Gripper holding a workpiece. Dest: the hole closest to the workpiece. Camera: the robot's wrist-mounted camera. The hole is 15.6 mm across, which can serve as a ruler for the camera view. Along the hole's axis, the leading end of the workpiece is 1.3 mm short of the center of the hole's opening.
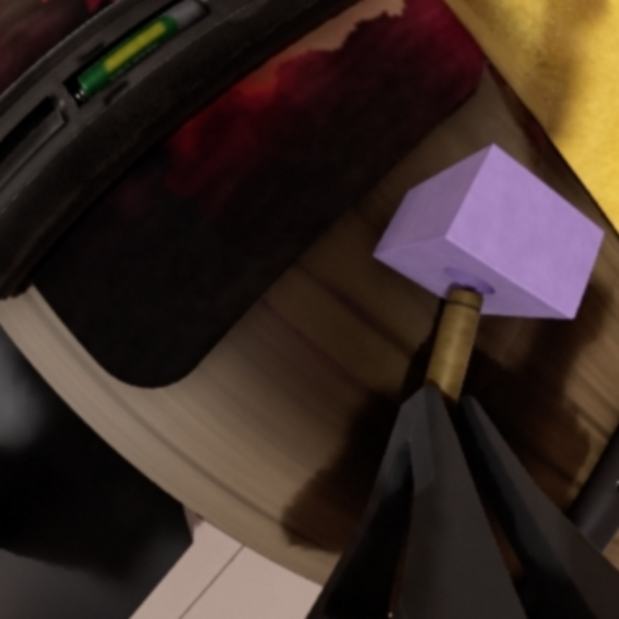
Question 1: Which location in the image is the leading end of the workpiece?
(467, 289)

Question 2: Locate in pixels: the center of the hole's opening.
(469, 281)

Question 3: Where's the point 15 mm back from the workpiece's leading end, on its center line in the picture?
(454, 339)

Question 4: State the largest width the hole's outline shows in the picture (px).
56 px

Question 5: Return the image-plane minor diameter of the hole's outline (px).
14 px

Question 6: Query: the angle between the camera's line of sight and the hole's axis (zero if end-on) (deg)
76 deg

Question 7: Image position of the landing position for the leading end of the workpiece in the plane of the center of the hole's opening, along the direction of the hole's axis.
(469, 286)

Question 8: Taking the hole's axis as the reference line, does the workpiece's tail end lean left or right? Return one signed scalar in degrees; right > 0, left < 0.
10

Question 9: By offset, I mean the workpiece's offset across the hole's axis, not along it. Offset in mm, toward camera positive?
-4.9 mm
